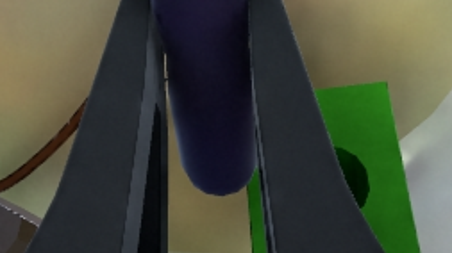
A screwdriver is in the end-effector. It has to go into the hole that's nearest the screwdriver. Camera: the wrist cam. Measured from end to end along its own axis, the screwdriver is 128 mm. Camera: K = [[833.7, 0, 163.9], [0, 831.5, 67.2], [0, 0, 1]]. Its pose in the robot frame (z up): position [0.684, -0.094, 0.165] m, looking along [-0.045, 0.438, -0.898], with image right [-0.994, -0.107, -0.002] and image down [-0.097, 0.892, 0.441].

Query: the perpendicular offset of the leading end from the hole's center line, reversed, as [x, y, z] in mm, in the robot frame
[-16.8, -3.6, 3.9]

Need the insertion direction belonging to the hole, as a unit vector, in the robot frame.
[-0.29, 0.82, -0.49]

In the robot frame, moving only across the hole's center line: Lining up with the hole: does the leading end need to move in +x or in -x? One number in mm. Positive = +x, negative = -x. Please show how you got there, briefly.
Move right ≈ 17.0 mm, along [-0.94, -0.33, 0.00]
Move away from the camera ≈ -4.6 mm, along [0.17, -0.46, -0.87]
x: 17.0 × -0.94 + -4.6 × 0.17 = -16.8 mm
Final answer: -16.8

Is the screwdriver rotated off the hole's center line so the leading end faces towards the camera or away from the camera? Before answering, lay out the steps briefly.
If it were straight, the screwdriver would be seen about 28° from end-on
It's seen about 32° from end-on
Its tail end leans 32 - 28 = 4° away from the camera, so its leading end points towards the camera
Final answer: towards

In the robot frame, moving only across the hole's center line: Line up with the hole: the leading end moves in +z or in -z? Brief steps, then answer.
Move right ≈ 17.0 mm, along [-0.94, -0.33, 0.00]
Move away from the camera ≈ -4.6 mm, along [0.17, -0.46, -0.87]
z: 17.0 × 0.0 + -4.6 × -0.87 = 4.0 mm
Final answer: +z

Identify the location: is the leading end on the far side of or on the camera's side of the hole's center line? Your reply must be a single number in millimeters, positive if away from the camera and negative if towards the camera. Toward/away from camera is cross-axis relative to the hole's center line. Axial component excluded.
4.6

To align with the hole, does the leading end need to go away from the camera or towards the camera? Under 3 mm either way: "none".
towards

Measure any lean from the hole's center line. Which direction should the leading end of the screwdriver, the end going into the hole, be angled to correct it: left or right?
right

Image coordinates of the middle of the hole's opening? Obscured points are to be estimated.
(326, 183)

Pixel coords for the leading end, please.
(221, 169)

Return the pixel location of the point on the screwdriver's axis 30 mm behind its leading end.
(208, 58)

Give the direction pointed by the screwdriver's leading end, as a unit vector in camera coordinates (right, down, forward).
[0.11, 0.63, 0.77]

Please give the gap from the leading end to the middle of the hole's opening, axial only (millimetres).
3.9 mm

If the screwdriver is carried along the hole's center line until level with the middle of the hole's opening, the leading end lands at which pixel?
(224, 179)

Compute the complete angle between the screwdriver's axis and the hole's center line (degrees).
7°
